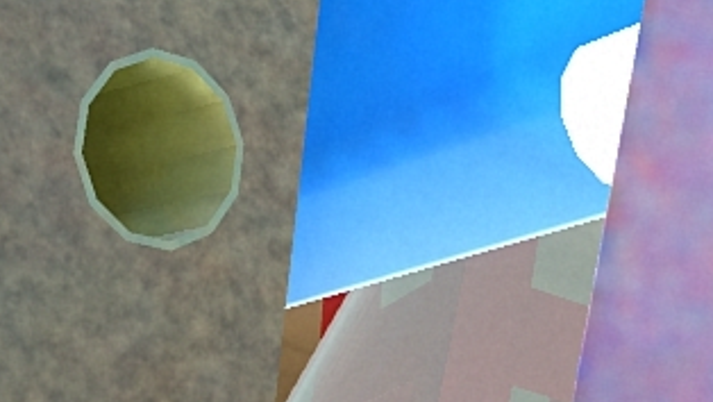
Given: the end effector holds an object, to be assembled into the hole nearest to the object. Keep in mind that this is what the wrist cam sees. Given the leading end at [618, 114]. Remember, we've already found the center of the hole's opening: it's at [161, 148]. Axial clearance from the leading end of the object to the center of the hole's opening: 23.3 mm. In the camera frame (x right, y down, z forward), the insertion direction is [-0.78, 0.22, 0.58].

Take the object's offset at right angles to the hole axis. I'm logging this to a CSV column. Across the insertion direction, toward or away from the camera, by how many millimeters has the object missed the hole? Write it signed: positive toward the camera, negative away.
-4

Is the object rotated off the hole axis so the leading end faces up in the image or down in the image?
down

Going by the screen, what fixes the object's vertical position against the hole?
Bring it higher

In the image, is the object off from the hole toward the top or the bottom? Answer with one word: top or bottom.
bottom

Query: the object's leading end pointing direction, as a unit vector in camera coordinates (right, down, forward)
[-0.76, 0.32, 0.56]

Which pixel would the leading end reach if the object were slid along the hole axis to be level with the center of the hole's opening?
[253, 193]
